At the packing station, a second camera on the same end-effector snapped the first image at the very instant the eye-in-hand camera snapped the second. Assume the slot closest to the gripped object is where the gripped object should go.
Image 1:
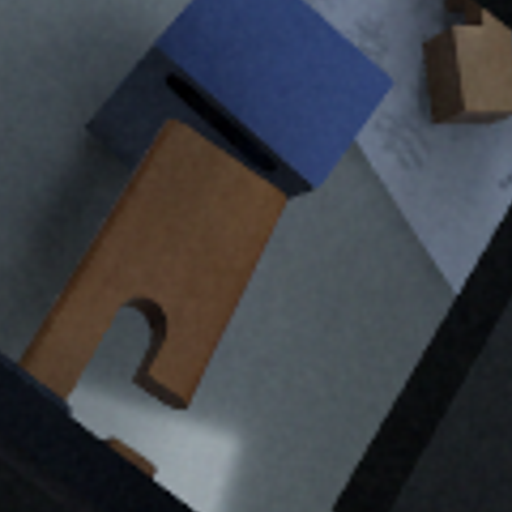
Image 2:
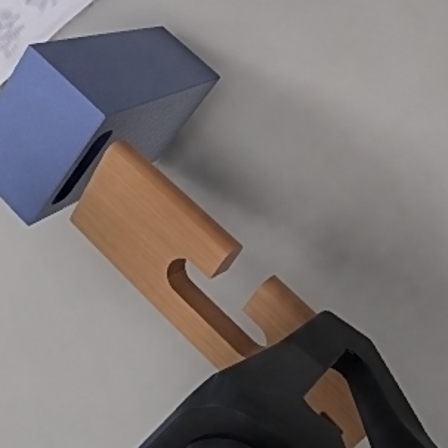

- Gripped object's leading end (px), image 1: [224, 164]
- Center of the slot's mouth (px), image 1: [220, 123]
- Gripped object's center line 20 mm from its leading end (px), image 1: [175, 254]
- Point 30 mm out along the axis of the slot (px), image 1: [123, 243]
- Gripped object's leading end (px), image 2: [98, 182]
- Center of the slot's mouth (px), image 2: [81, 168]
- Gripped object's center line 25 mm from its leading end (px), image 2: [163, 245]
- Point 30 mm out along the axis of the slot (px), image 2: [158, 244]
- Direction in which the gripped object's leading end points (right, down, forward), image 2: [-0.64, -0.61, 0.46]
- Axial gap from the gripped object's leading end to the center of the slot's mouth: 7.9 mm
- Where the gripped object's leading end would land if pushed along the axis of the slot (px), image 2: [77, 161]
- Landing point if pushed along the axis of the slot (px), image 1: [248, 133]

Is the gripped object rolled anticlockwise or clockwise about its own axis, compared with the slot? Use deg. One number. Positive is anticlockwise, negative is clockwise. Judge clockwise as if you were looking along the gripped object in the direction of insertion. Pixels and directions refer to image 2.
0

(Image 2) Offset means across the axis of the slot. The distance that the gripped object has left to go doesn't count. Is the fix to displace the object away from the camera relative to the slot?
Yes

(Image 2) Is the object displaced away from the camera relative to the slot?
No

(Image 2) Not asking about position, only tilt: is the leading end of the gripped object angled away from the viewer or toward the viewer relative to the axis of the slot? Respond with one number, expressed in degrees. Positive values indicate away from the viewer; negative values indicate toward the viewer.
13

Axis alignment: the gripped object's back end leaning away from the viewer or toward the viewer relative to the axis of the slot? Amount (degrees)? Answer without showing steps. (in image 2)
13 degrees toward

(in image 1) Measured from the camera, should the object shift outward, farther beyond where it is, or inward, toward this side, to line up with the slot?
Outward

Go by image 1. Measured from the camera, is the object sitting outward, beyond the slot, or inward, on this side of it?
Inward
